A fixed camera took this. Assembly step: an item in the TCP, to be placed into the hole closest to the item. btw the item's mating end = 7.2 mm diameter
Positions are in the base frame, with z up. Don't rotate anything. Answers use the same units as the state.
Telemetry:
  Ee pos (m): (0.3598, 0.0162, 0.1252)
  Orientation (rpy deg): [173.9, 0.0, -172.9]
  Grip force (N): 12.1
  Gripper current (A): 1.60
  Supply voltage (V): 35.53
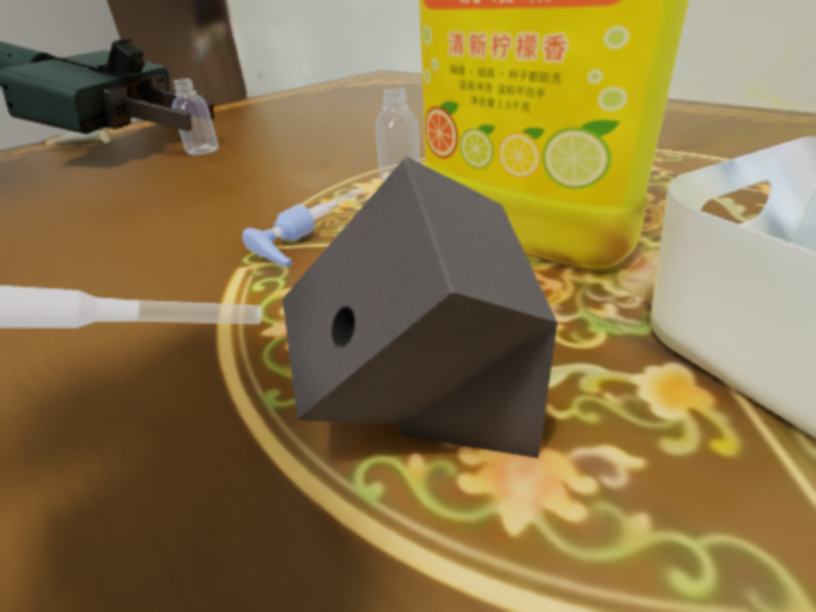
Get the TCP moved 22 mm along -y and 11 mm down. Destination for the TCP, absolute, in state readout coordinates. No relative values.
(0.3598, -0.0058, 0.1142)
